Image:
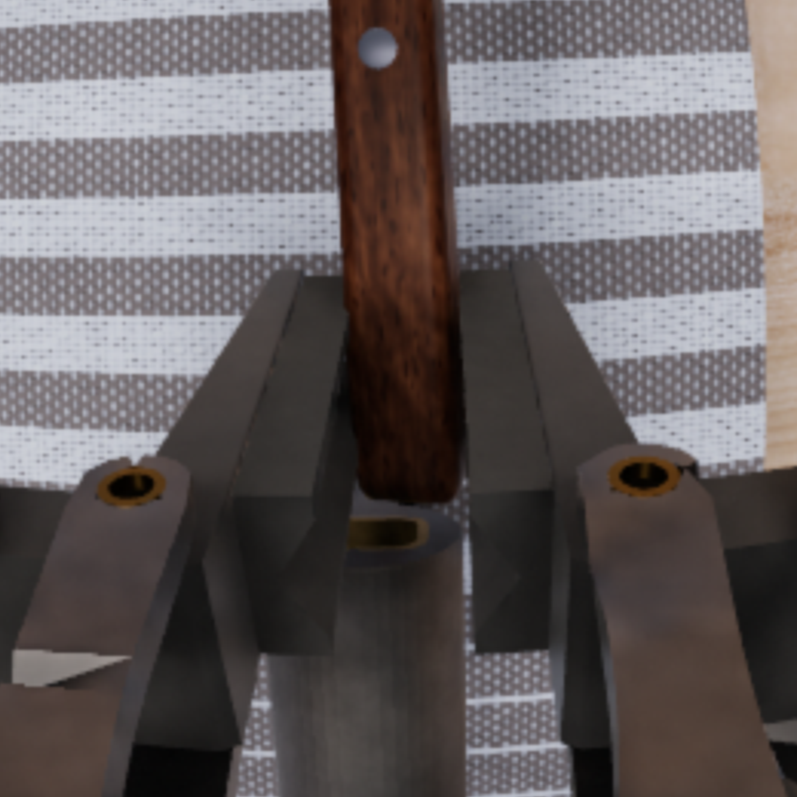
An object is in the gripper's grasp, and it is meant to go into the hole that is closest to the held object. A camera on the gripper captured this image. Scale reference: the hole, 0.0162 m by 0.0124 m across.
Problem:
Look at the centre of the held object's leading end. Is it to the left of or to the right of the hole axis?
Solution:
right

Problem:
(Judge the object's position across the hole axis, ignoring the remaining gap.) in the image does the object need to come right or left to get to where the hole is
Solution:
left

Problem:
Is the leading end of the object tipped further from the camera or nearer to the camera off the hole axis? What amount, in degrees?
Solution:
8.5° further

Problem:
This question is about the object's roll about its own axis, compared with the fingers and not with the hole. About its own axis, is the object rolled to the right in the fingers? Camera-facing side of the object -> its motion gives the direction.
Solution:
no

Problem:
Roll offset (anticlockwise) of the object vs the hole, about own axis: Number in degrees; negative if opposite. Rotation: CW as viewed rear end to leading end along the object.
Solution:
-13.7

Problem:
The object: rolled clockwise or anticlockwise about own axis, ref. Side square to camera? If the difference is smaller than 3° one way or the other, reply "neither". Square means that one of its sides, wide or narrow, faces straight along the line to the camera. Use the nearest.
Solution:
clockwise
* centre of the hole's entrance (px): [360, 532]
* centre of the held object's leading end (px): [413, 494]
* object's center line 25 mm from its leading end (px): [404, 328]
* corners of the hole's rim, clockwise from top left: [309, 519], [418, 518], [416, 546], [297, 547]
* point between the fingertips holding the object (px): [410, 345]
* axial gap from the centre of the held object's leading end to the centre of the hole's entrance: 6 mm
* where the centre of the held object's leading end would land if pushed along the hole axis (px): [414, 531]
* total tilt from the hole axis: 8.6°
